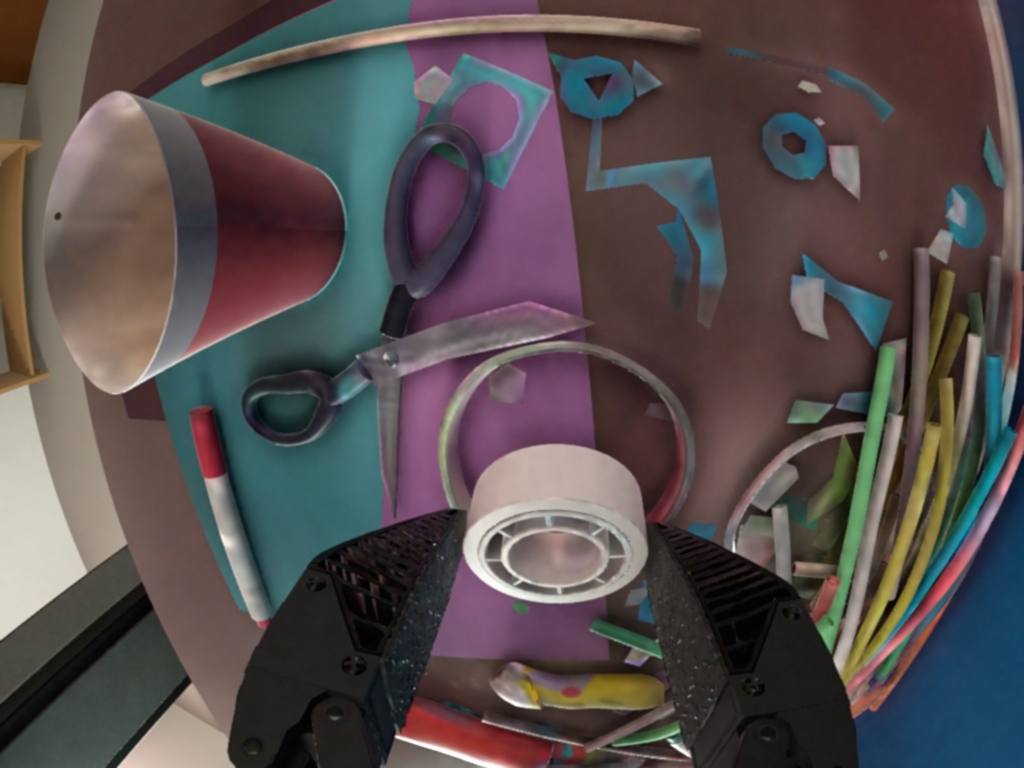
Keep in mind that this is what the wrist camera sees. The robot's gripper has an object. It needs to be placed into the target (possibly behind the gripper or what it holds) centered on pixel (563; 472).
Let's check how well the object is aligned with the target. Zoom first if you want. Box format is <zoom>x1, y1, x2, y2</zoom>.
<zoom>340, 280, 770, 710</zoom>
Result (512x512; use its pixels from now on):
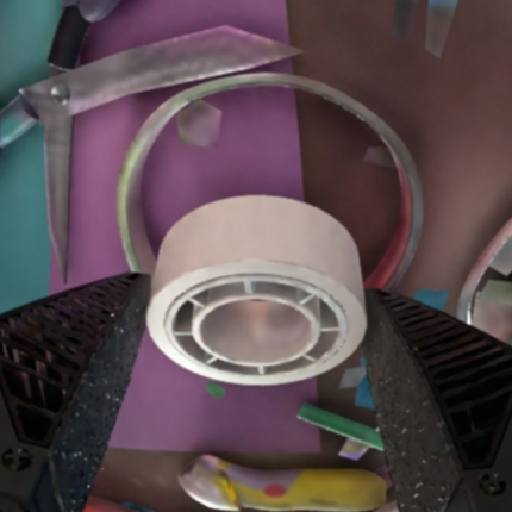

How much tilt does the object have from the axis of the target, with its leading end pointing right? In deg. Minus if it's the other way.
-6.5

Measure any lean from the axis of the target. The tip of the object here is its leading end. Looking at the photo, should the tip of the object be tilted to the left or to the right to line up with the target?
To the right.

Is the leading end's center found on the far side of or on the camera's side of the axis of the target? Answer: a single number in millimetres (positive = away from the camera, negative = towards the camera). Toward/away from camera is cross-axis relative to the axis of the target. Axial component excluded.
5.8

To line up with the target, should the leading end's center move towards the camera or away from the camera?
Towards

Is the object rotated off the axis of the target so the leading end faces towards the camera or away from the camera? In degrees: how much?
Towards, 17.4°

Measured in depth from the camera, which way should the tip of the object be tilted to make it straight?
Away from the camera
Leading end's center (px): (258, 269)
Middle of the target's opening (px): (266, 228)
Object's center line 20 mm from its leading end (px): (256, 332)
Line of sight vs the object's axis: 49.0°
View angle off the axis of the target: 27.0°
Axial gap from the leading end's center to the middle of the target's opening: 12.3 mm
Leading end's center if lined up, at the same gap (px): (262, 250)
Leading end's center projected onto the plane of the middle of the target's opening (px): (262, 246)
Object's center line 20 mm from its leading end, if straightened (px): (250, 313)
